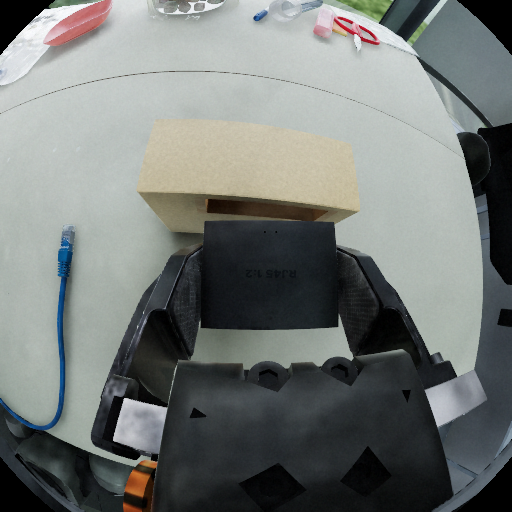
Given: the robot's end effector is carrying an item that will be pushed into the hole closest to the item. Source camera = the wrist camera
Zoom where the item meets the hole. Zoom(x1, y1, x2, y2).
zoom(140, 100, 400, 360)
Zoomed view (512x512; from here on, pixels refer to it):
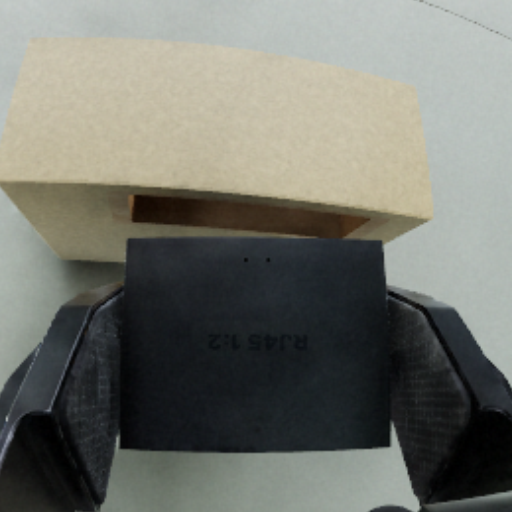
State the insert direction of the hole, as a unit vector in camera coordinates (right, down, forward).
[0.03, -0.99, 0.13]
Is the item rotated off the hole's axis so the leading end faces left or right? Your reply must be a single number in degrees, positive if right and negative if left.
-1.6
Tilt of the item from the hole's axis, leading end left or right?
Left
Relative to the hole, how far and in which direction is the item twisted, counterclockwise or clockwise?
It's twisted 10.3° counterclockwise.
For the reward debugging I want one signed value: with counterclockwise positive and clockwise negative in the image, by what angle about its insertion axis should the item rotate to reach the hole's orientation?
-10.3°
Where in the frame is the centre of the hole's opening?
(248, 218)
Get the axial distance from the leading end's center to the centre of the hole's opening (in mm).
8.7 mm
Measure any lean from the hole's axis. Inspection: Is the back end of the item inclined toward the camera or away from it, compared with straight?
The back end is inclined 3.0° toward the camera.
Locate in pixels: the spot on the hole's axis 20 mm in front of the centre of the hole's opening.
(246, 300)
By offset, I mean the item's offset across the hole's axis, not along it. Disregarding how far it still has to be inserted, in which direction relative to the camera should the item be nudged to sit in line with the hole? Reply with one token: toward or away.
away
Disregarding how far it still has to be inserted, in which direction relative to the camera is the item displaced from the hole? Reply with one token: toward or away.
toward
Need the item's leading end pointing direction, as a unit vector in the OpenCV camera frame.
[0.01, -0.98, 0.19]
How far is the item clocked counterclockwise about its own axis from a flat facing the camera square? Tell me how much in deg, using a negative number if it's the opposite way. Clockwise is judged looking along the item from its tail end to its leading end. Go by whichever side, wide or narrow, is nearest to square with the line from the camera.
-2.9
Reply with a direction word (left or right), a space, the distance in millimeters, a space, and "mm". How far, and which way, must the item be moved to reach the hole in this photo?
left 1.7 mm
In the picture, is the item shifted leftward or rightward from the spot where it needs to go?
It's shifted rightward.
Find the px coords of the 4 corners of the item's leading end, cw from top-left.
(125, 237), (384, 239), (360, 263), (142, 262)
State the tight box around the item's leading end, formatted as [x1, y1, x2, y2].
[125, 237, 384, 263]
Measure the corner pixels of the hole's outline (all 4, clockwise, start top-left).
(127, 194), (372, 218), (340, 239), (131, 222)
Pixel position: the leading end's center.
(254, 250)
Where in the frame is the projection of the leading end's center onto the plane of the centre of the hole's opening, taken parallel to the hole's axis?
(255, 214)
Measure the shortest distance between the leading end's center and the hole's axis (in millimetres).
3.2 mm
